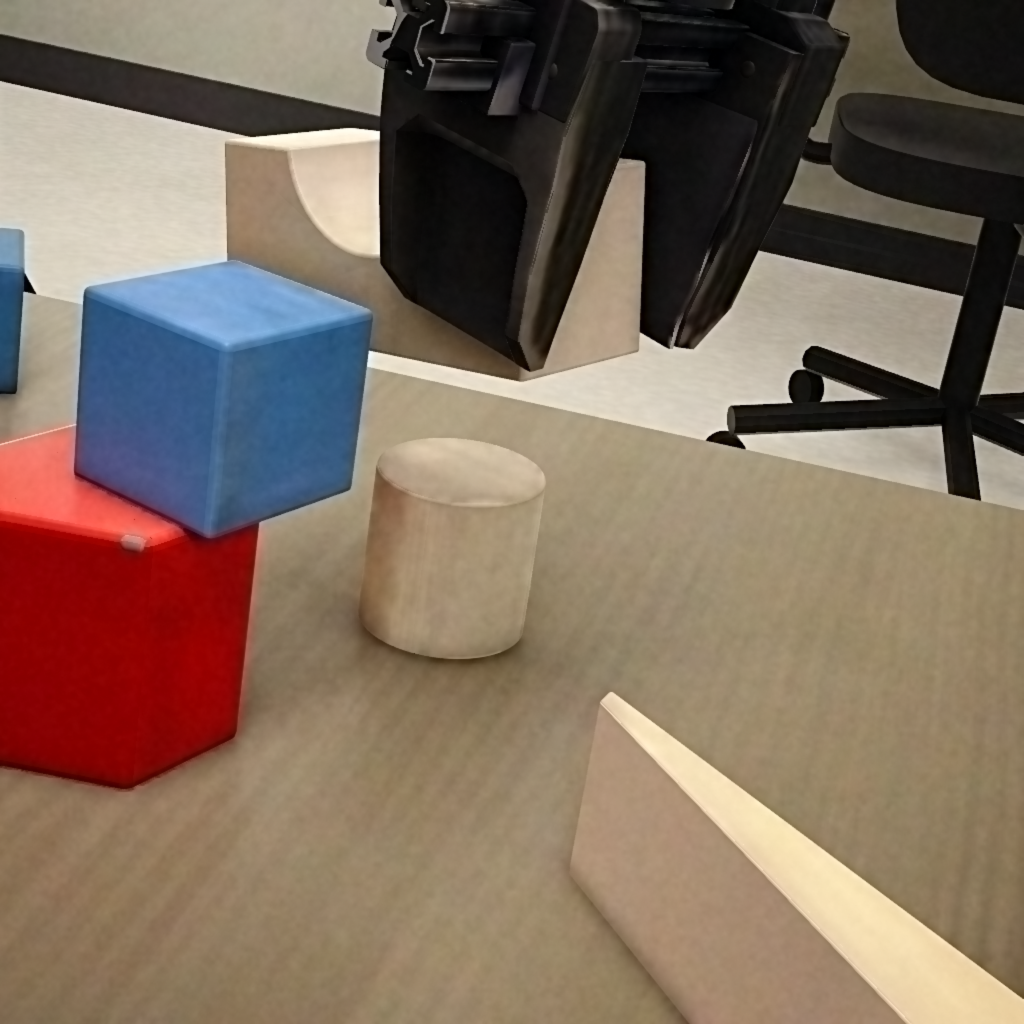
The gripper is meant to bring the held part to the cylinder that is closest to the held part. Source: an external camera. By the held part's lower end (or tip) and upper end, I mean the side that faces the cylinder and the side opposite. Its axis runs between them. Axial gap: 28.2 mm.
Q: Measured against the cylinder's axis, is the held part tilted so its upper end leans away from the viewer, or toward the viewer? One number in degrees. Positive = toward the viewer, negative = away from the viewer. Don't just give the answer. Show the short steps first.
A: If it were straight, the held part would be seen about 72° from end-on
It's seen about 78° from end-on
Its upper end leans 78 - 72 = 6° away from the viewer, so its lower end points toward the viewer
Answer: -6
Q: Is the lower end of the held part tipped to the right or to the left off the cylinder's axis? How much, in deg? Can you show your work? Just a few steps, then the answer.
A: Lower end at (428, 336)
10 mm back along its center line: (428, 273)
If it were straight, that would be at (436, 275)
The difference has a component of 8.4 px to the left
At about 6.43 px/mm, that's 8.4 / 6.43 = 1.3 mm
Its upper end leans asin(1.3 / 10) = 7° that way, so its lower end points to the right
Answer: 7° right
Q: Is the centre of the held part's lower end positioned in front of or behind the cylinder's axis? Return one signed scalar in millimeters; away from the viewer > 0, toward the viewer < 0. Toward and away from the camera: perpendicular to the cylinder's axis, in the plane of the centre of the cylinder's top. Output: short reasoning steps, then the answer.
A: Lower end at (428, 336), cylinder at (461, 469)
Gap along the axis ≈ 28.2 mm
Pushed straight on, it lands at (405, 498)
Its miss has a component of 37.7 px toward the viewer
Scale that way ≈ 2.29 px/mm
Offset = 37.7 / 2.29 = 16.5 mm
Answer: -16.5
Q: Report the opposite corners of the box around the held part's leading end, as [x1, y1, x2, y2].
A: [226, 298, 640, 382]
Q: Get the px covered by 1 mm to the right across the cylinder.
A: 5.8
